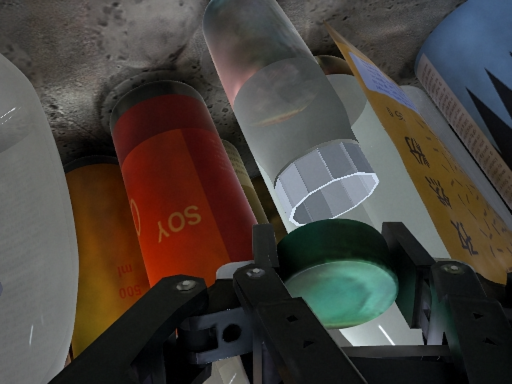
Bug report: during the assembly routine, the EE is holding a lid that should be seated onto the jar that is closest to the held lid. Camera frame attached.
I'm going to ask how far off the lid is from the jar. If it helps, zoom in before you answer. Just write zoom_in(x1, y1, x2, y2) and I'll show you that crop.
zoom_in(170, 100, 390, 320)
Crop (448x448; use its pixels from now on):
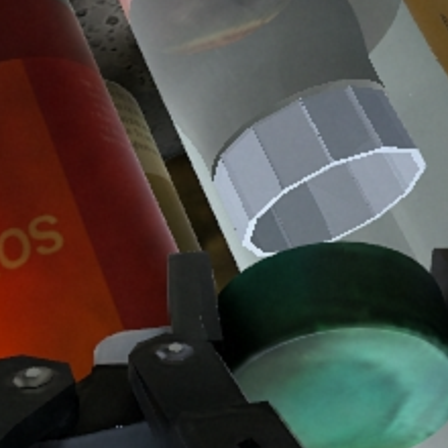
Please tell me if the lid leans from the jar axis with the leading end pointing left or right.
Right
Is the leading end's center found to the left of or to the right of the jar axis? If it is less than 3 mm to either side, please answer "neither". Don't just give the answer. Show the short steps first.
Leading end at (322, 320), jar at (334, 205)
Gap along the axis ≈ 18.9 mm
Pushed straight on, it lands at (278, 229)
Its miss has a component of 60.5 px left
Scale that way ≈ 5.45 px/mm
Offset = 60.5 / 5.45 = 11.1 mm
Answer: Left
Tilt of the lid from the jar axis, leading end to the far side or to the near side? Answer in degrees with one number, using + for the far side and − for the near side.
25
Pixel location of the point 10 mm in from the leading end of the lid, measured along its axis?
(331, 366)
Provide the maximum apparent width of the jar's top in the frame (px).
199 px
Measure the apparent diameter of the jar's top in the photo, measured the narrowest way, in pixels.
71 px
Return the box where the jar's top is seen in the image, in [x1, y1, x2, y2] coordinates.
[243, 147, 425, 256]
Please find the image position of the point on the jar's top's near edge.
(319, 168)
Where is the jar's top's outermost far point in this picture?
(346, 235)
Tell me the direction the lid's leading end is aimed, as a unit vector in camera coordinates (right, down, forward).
[-0.03, -0.67, 0.74]
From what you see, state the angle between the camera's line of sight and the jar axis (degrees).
69°
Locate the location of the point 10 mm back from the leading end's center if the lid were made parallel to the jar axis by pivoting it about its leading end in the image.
(347, 372)
